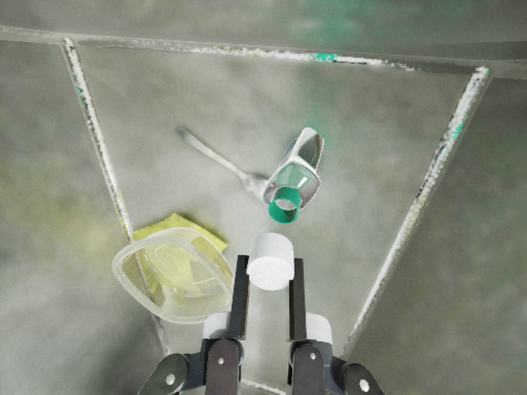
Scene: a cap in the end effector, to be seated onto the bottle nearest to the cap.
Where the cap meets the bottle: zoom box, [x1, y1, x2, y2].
[210, 160, 340, 290]
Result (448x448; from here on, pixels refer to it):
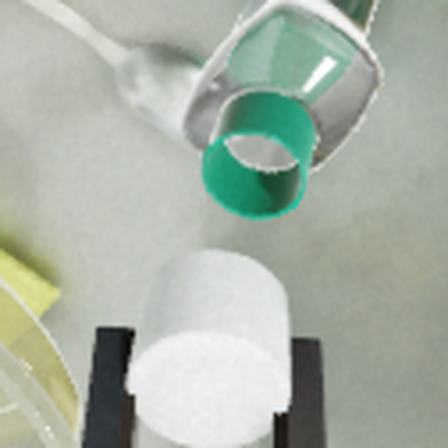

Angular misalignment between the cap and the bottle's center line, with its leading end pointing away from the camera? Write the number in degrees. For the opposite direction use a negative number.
4

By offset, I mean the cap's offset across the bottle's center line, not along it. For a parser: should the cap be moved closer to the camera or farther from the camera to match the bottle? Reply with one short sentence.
It should be moved closer to the camera.

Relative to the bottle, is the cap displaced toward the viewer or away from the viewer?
Away from the viewer

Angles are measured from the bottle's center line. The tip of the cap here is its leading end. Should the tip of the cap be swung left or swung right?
It should be swung right.

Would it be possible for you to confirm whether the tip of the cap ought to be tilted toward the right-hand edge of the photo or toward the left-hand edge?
It ought to be tilted toward the right-hand edge.
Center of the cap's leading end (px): (214, 307)
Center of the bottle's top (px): (252, 176)
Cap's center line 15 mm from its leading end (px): (208, 379)
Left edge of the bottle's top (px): (201, 160)
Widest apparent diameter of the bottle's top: 107 px
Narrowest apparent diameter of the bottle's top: 86 px
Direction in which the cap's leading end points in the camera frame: [0.09, -0.49, 0.87]
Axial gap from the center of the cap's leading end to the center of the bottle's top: 31.4 mm
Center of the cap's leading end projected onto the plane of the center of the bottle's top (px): (249, 194)
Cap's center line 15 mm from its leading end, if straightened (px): (192, 379)
